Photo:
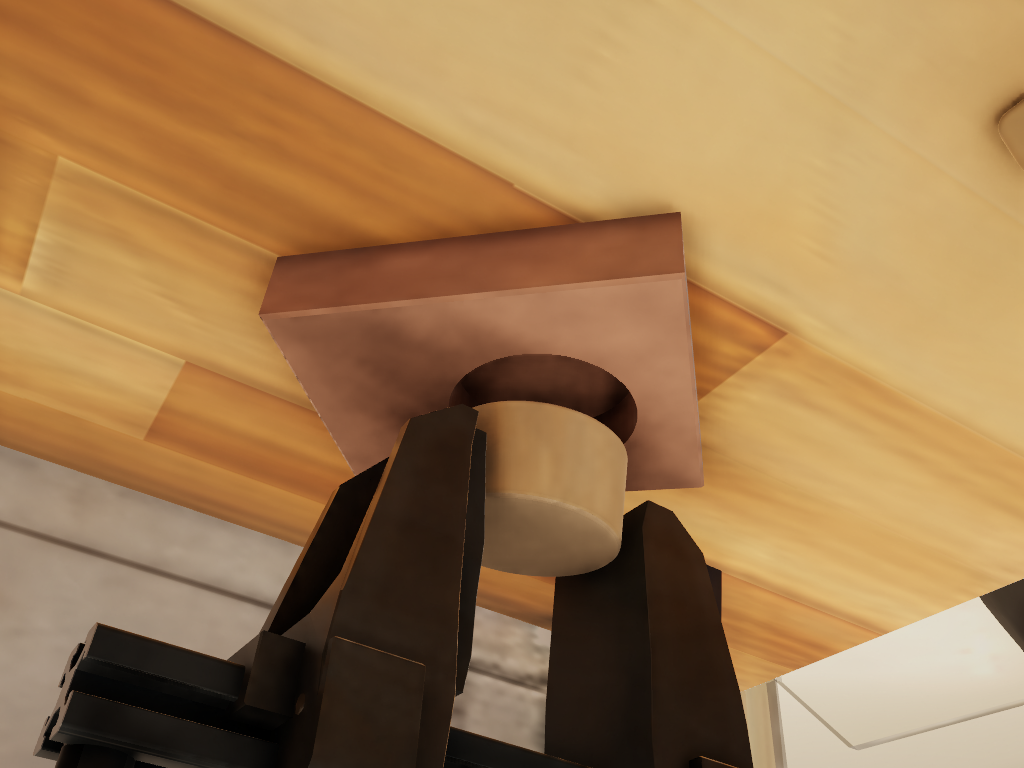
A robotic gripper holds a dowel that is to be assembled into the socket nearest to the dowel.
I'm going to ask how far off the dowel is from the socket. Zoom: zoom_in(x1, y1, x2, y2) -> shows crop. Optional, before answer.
zoom_in(340, 220, 740, 620)
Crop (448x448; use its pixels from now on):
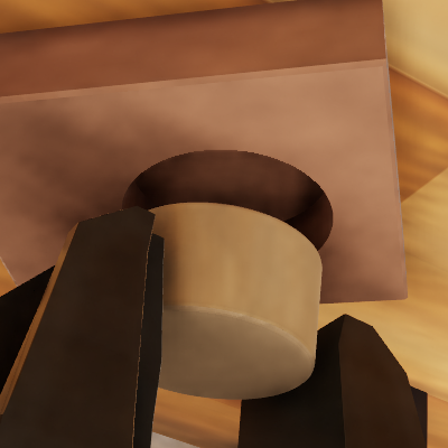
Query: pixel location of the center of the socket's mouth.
(226, 219)
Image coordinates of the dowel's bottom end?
(218, 256)
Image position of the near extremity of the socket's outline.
(231, 149)
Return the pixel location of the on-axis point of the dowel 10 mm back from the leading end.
(208, 325)
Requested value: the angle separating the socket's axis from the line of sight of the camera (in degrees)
53 degrees
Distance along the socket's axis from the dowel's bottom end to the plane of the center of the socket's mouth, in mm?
3.9 mm
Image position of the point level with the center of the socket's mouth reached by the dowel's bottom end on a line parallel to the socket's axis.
(220, 231)
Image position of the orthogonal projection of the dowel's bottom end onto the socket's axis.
(225, 243)
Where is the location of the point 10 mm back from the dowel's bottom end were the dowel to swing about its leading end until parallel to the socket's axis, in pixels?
(214, 321)
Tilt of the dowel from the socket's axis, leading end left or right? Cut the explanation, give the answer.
right
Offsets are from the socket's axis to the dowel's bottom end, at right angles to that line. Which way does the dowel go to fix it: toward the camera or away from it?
Toward the camera, 2.9 mm.
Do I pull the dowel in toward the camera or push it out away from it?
Pull it in toward the camera, 2.9 mm.
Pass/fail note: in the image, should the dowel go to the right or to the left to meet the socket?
To the right
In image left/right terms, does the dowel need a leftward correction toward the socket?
No
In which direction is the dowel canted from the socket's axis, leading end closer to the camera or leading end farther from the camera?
closer
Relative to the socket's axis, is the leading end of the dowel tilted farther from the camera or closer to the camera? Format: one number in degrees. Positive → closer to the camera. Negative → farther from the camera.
6
